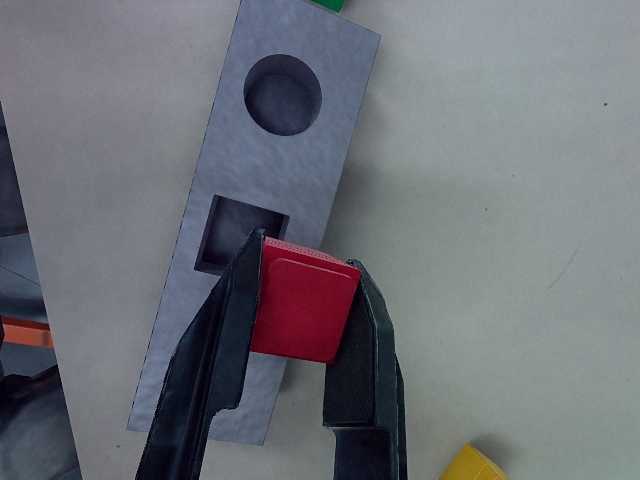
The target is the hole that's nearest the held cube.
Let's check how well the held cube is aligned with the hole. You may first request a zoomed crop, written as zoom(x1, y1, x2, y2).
zoom(110, 70, 400, 360)
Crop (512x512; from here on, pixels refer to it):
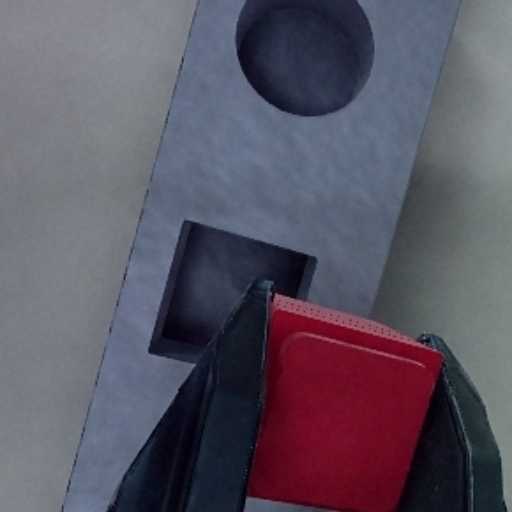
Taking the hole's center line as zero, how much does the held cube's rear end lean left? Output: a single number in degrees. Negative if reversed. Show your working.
Leading end at (297, 370)
30 mm back along its center line: (327, 407)
If it were straight, that would be at (312, 406)
The difference has a component of 15.7 px right
At about 5.39 px/mm, that's 15.7 / 5.39 = 2.9 mm
Its rear end leans asin(2.9 / 30) = 6° that way, so its leading end points left
Final answer: -6
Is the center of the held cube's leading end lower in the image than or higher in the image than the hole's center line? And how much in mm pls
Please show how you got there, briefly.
Leading end at (297, 370), hole at (234, 304)
Gap along the axis ≈ 11.9 mm
Pushed straight in, it lands at (293, 359)
Its miss has a component of 57.2 px down in the image
Scale that way ≈ 3.95 px/mm
Offset = 57.2 / 3.95 = 14.5 mm
Final answer: Lower, 14.5 mm
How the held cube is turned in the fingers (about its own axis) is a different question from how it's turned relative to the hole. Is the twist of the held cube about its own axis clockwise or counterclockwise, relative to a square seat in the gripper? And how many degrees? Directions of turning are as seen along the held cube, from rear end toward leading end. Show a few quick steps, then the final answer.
Across its leading end, its midline runs from (278, 434) to (317, 305)
Square in the fingers, that would run from (275, 434) to (319, 305)
So it's rolled about 2° counterclockwise
Final answer: Counterclockwise, 2 deg
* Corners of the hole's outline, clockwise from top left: (183, 218), (318, 257), (282, 384), (147, 353)
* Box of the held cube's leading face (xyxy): [210, 286, 378, 447]
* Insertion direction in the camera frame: [-0.21, -0.11, 0.97]
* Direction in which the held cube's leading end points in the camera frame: [-0.30, -0.12, 0.95]
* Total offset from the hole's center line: 20.3 mm
